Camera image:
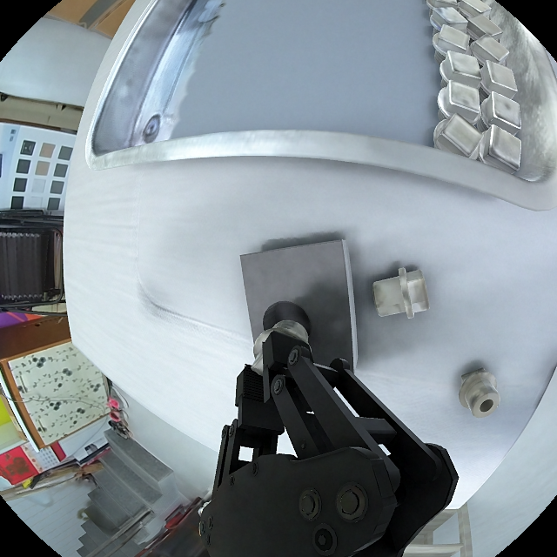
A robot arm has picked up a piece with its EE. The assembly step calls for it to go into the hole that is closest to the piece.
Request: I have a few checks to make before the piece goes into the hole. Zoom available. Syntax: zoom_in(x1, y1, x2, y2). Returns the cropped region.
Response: zoom_in(240, 290, 360, 410)
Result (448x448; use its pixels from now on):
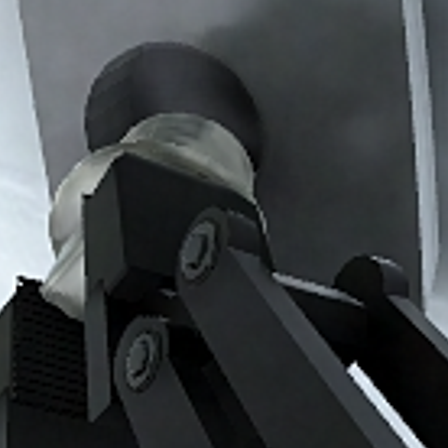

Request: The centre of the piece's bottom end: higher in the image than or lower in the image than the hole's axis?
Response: lower

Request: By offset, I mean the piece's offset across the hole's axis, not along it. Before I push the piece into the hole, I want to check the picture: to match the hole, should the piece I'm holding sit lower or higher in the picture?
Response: higher

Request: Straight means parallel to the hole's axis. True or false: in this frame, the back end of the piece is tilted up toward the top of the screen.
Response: False

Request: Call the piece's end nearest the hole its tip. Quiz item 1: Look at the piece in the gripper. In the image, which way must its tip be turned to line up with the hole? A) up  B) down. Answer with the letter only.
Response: B

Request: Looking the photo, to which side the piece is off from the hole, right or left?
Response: Right

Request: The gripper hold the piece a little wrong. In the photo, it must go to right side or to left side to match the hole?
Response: Left side
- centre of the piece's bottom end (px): x=184, y=171
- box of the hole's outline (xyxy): [84, 41, 263, 221]
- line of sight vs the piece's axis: 32.9 degrees
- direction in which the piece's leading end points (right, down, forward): [0.24, -0.30, 0.92]
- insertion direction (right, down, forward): [0.38, -0.13, 0.92]
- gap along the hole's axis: 7 mm
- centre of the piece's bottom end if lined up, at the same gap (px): x=151, y=150
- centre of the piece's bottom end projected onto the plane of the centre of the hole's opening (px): x=202, y=154
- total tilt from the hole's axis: 12.4 degrees
